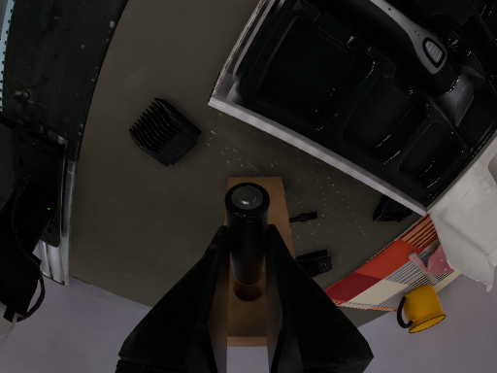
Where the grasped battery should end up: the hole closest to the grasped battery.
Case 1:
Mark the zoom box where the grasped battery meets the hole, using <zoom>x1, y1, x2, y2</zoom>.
<zoom>170, 180, 330, 340</zoom>
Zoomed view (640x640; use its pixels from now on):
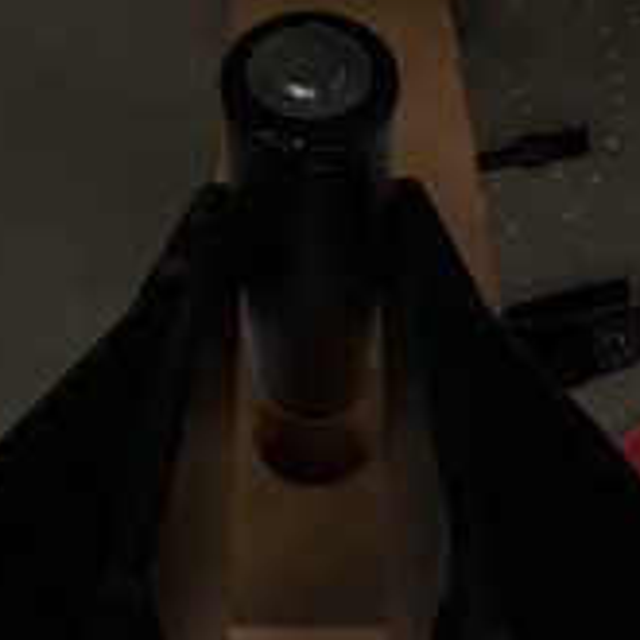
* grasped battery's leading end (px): (313, 369)
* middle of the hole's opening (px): (314, 431)
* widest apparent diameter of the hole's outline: 121 px
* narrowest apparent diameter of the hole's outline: 106 px
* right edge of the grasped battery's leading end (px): (373, 368)
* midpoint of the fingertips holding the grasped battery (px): (310, 278)
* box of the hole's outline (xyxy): [253, 379, 374, 486]
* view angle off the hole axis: 27 deg
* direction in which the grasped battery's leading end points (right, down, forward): [0.01, 0.71, 0.71]
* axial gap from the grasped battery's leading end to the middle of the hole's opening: 17.6 mm
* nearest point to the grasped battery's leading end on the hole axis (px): (313, 378)
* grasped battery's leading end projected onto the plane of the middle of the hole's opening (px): (313, 422)
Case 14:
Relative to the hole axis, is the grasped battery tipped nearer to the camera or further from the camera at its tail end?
nearer
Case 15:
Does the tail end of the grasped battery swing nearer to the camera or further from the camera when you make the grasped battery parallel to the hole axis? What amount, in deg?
further, 5 deg
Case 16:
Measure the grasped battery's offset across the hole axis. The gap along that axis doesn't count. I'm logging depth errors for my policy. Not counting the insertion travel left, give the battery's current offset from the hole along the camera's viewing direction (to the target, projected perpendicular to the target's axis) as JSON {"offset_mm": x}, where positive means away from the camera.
{"offset_mm": 1.7}
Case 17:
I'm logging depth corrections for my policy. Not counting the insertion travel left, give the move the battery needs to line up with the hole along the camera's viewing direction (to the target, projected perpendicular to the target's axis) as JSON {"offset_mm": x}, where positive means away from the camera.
{"offset_mm": -1.7}
